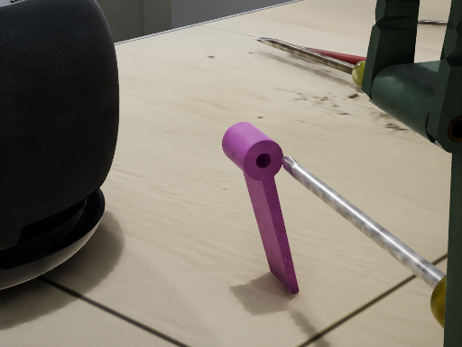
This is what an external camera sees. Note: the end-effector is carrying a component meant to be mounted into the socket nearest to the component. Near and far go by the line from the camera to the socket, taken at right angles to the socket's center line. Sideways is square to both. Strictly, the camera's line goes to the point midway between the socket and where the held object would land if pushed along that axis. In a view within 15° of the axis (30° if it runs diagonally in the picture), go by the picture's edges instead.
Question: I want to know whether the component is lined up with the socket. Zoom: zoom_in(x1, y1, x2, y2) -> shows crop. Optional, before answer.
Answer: zoom_in(250, 110, 350, 210)
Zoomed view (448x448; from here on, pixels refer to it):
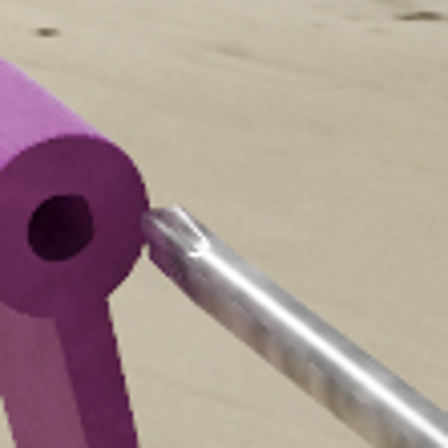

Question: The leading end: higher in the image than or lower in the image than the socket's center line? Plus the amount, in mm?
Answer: Higher, 5.5 mm

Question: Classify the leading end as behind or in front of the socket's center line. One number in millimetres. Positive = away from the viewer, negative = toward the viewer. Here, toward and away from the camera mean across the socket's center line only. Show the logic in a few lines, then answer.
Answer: Leading end at [147, 217], socket at [61, 227]
Gap along the axis ≈ 0.6 mm
Pushed straight in, it lands at [144, 214]
Its miss has a component of 55.4 px away from the viewer
Scale that way ≈ 9.79 px/mm
Offset = 55.4 / 9.79 = 5.7 mm
Answer: 5.7

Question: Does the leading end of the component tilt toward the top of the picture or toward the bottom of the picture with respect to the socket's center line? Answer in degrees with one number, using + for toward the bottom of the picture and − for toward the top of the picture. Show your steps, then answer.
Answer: Leading end at [147, 217]
50 mm back along its center line: [402, 420]
If it were straight, that would be at [400, 424]
The difference has a component of 4.2 px toward the top of the picture
At about 12.76 px/mm, that's 4.2 / 12.76 = 0.3 mm
Its rear end leans asin(0.3 / 50) = 0° that way
Answer: 0
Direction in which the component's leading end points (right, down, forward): [-0.36, -0.33, 0.87]
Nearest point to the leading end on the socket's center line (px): [64, 229]
